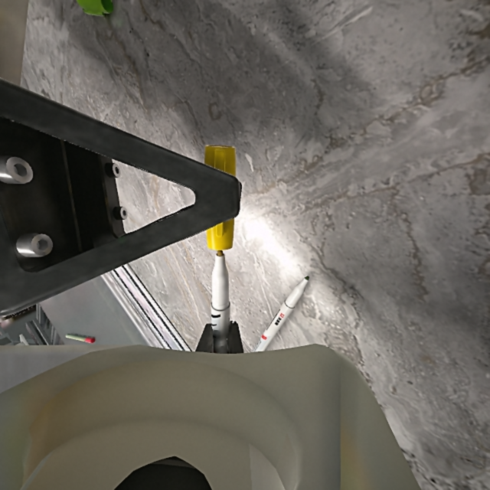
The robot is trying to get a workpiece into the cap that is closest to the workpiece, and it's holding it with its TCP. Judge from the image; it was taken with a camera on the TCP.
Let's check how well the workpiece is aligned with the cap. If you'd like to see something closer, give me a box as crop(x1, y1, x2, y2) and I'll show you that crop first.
crop(180, 230, 280, 330)
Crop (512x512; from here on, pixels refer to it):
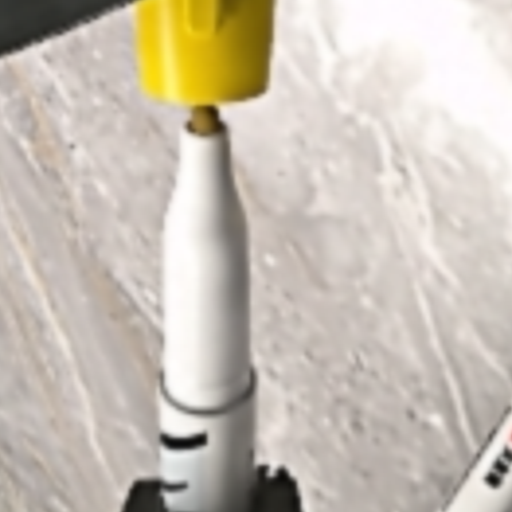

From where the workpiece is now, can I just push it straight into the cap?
Not yet. Swing the workpiece's tail end 12° to the near side, pivoting on its leading end. Then push it straight in.
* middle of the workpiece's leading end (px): (205, 99)
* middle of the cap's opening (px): (205, 87)
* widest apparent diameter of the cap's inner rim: 111 px
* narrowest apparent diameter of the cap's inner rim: 30 px
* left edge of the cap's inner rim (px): (149, 87)
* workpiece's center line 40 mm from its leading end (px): (208, 433)
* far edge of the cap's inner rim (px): (205, 72)
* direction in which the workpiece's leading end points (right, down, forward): [0.05, -0.89, -0.46]
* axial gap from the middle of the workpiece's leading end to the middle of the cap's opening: 1.1 mm
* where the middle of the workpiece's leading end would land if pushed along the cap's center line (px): (205, 87)
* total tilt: 12°
